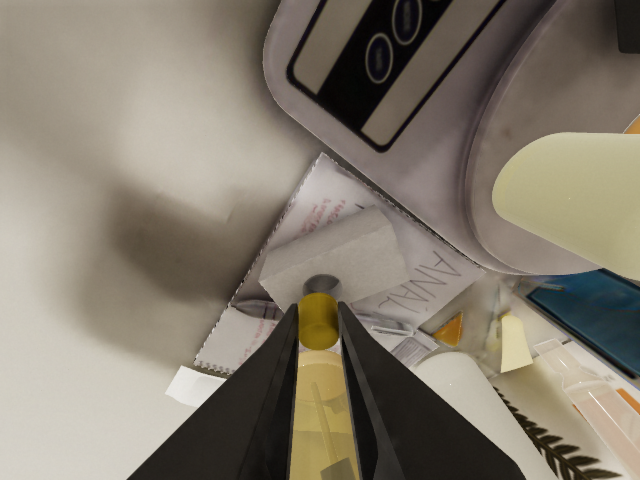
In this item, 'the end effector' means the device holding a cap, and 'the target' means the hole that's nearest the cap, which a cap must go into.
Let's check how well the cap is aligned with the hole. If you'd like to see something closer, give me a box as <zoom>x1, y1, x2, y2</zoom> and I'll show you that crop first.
<zoom>270, 260, 380, 370</zoom>
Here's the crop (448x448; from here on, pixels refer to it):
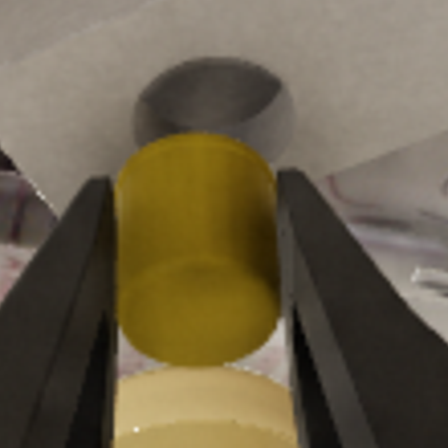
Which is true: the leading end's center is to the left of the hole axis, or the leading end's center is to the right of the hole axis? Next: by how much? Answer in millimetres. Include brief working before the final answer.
Leading end at (195, 194), hole at (214, 123)
Gap along the axis ≈ 8.3 mm
Pushed straight in, it lands at (193, 149)
Its miss has a component of 22.3 px left
Scale that way ≈ 7.09 px/mm
Offset = 22.3 / 7.09 = 3.1 mm
Answer: Left, 3.1 mm
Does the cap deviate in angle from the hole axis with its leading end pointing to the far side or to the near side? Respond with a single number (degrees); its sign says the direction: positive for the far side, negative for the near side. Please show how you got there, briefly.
Leading end at (195, 194)
10 mm back along its center line: (197, 255)
If it were straight, that would be at (199, 255)
The difference has a component of 0.6 px to the near side
At about 5.61 px/mm, that's 0.6 / 5.61 = 0.1 mm
Its tail end leans asin(0.1 / 10) = 1° that way, so its leading end points to the far side
Answer: +1
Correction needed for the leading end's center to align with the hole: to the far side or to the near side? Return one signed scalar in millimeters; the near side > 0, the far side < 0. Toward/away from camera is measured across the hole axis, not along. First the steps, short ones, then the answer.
Leading end at (195, 194), hole at (214, 123)
Gap along the axis ≈ 8.3 mm
Pushed straight in, it lands at (193, 149)
Its miss has a component of 25.3 px to the far side
Scale that way ≈ 5.37 px/mm
Offset = 25.3 / 5.37 = 4.7 mm
Answer: +4.7
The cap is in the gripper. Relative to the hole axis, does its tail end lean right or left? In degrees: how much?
Left, 1°
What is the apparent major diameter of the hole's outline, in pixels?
165 px
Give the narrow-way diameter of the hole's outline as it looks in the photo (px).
126 px
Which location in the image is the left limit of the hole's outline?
(131, 128)
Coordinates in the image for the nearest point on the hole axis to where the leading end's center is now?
(218, 166)
